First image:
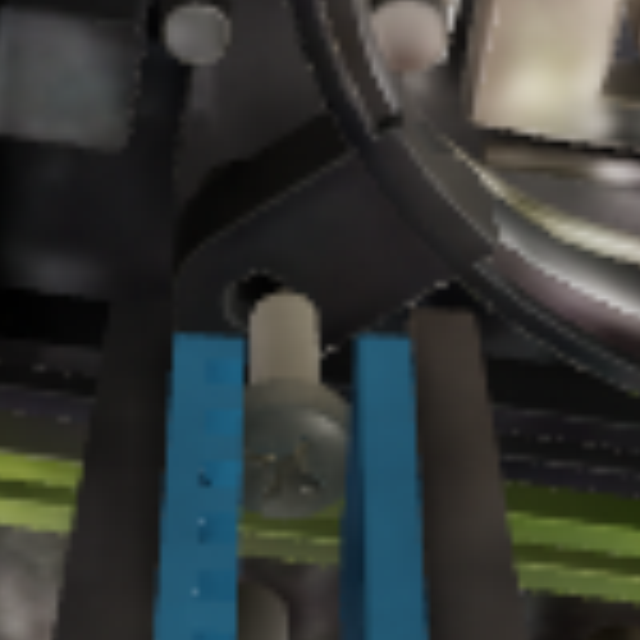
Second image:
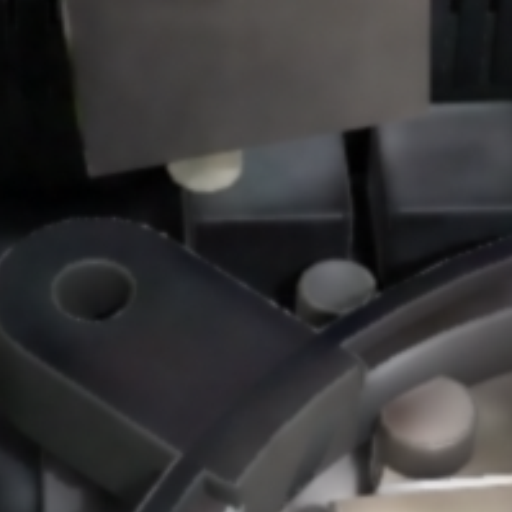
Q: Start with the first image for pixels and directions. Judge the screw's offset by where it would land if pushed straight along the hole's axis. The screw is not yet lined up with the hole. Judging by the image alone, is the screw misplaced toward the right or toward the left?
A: Toward the right
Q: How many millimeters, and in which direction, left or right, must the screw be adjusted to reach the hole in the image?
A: 1.6 mm, left
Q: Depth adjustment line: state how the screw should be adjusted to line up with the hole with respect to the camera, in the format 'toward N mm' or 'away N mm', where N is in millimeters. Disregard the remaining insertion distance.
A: away 5.8 mm
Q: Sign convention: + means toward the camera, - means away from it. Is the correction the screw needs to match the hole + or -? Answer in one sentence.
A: The correction is -.
